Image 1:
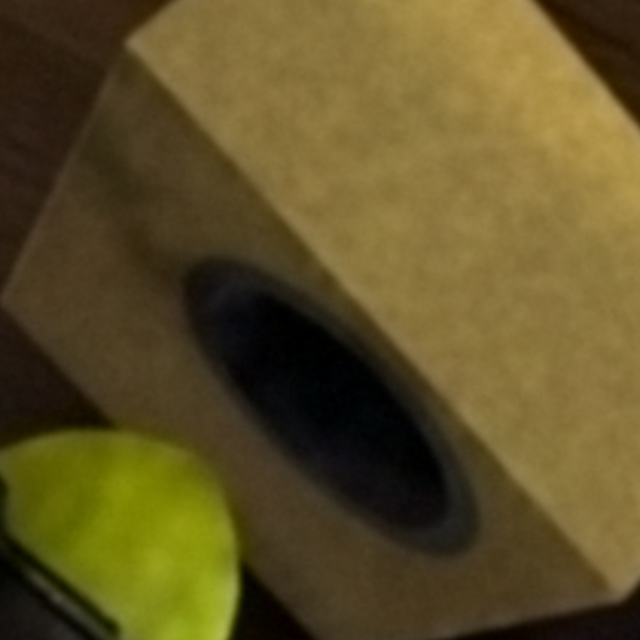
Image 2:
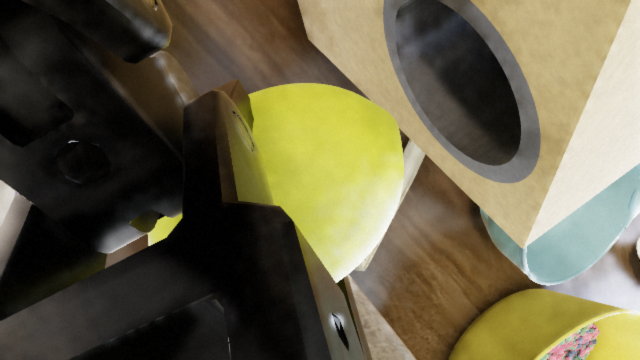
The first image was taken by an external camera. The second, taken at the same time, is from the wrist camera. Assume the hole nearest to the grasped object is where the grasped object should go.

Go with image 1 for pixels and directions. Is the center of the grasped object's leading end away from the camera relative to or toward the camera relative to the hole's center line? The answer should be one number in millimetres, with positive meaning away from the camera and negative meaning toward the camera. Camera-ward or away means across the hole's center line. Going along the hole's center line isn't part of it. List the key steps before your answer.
Image 1: leading end at (204,464), hole at (326,413)
Image 2: leading end at (394,120), hole at (450,86)
Let g be the gap along the axis, d the offset away from image 1's camera, and s the offset downward in image 1
s ≈ -7.1 mm
In image 1 it looks 17.8 mm out along the axis: 0.93 g + 0.36 d + 0.01 s = 17.8
In image 2 it looks -0.6 mm across the axis (down is positive): -0.81 d + 0.59 s = -0.6
Solving: g = 20.9 mm, d = -4.4 mm
So: -4.4

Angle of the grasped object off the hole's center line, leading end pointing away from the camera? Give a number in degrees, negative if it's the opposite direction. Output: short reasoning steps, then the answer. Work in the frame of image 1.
If it were straight, the grasped object would be seen about 73° from end-on
It's seen about 74° from end-on
Its rear end leans 74 - 73 = 1° away from the camera, so its leading end points toward the camera
So: -1

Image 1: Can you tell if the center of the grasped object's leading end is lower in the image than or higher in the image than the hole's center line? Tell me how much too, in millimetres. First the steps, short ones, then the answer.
Leading end at (204,464), hole at (326,413)
Gap along the axis ≈ 20.8 mm
Pushed straight in, it lands at (301,371)
Its miss has a component of 47.8 px up in the image
Scale that way ≈ 6.77 px/mm
Offset = 47.8 / 6.77 = 7.1 mm
So: higher, 7.1 mm

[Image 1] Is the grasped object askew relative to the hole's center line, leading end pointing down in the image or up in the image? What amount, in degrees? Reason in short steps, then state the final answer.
Leading end at (204,464)
20 mm back along its center line: (107,559)
If it were straight, that would be at (105,557)
The difference has a component of 2.4 px down in the image
At about 7.17 px/mm, that's 2.4 / 7.17 = 0.3 mm
Its rear end leans asin(0.3 / 20) = 1° that way, so its leading end points up in the image
So: up, 1 degree
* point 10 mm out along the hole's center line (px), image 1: (281,457)
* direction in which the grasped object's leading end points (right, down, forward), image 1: [0.66, -0.71, 0.26]
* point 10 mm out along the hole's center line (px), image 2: (419,106)
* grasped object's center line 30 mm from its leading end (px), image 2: (287,189)
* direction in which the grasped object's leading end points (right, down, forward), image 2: [0.83, -0.54, 0.12]
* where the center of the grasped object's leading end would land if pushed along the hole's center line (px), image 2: (463,75)
